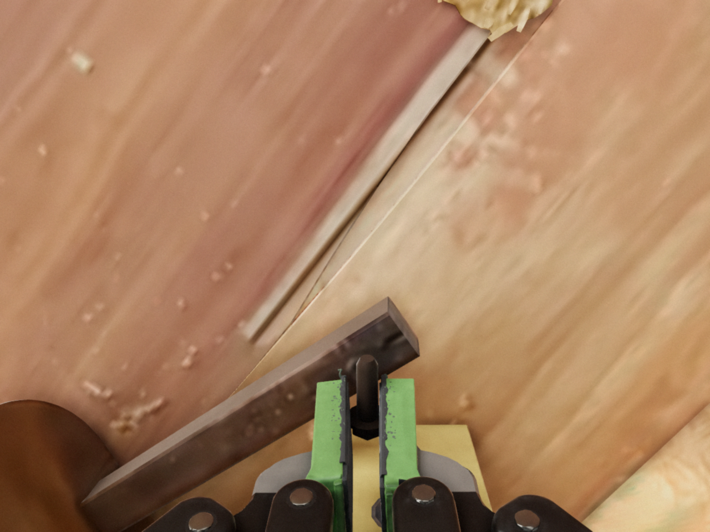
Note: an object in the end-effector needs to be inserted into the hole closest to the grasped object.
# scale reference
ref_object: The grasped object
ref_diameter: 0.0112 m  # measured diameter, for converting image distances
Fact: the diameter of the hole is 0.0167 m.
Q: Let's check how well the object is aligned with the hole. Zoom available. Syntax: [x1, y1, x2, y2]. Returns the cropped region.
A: [240, 262, 510, 532]
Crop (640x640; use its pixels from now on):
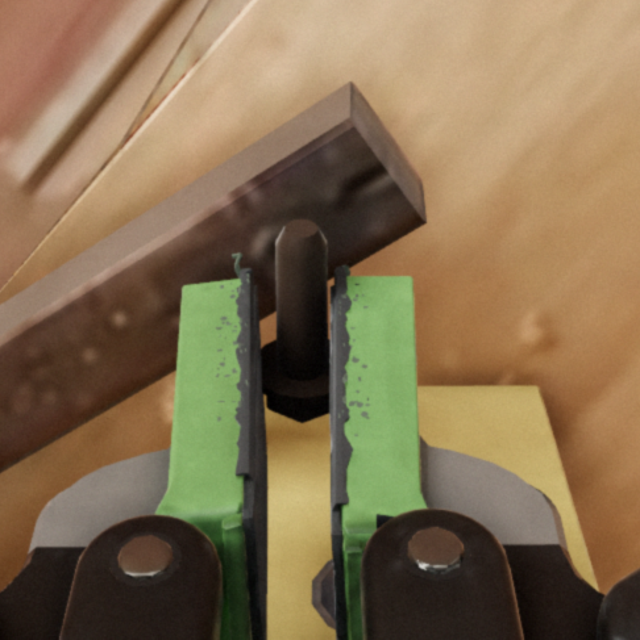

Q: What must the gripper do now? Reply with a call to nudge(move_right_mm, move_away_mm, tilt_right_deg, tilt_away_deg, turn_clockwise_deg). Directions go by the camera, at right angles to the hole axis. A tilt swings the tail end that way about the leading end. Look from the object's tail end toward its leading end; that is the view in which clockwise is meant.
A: nudge(9.8, -1.7, -1, 11, 0)

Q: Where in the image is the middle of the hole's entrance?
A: (392, 592)

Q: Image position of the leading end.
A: (302, 398)

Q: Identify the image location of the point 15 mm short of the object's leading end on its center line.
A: (301, 287)

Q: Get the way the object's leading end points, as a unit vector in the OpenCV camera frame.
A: [0.02, 0.91, 0.40]

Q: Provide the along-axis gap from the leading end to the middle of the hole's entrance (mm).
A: 23.6

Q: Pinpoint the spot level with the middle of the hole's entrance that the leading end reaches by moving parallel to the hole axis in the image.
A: (307, 582)

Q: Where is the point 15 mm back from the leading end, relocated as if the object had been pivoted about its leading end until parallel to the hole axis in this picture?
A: (300, 274)
